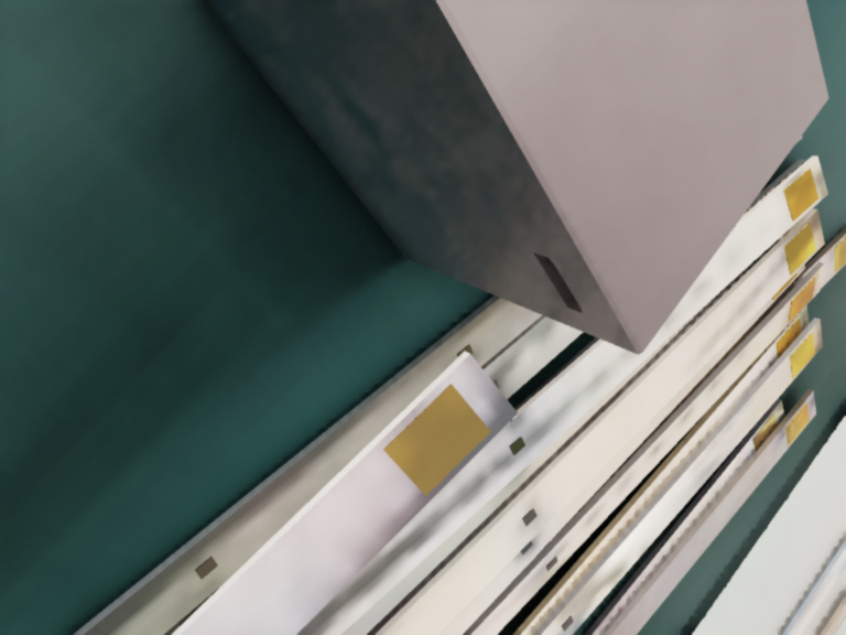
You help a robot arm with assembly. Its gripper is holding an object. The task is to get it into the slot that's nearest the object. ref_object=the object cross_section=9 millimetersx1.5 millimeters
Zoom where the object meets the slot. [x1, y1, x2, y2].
[190, 115, 710, 635]
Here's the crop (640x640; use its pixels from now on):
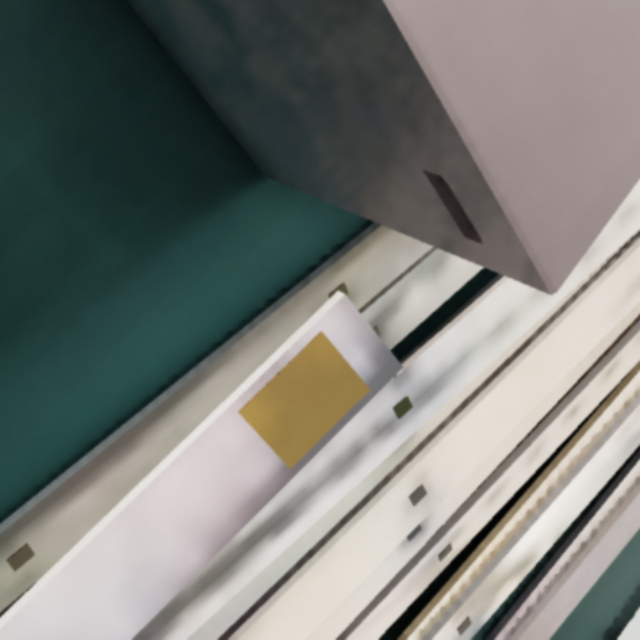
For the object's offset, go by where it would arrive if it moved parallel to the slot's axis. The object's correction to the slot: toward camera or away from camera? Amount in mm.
Away from camera, 2.1 mm.
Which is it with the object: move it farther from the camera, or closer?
Move it farther from the camera, 2.1 mm.
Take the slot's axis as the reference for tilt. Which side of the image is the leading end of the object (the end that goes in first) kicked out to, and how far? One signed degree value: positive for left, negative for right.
-8°
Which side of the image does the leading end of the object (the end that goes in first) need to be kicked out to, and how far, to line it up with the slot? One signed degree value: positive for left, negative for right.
8°
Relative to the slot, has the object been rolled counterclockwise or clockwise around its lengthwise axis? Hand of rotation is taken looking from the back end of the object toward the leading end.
Counterclockwise
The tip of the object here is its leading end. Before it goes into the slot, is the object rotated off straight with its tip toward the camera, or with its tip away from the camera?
It's rotated with its tip toward the camera.
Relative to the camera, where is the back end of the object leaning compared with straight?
Away from the camera
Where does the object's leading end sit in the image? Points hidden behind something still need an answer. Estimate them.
[371, 329]
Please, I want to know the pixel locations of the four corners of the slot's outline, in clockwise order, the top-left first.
[422, 169], [443, 177], [485, 245], [464, 237]
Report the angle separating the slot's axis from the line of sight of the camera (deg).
70°
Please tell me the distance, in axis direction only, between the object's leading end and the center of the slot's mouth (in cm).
1.39 cm
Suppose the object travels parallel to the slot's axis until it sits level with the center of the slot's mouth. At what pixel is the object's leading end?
[466, 206]
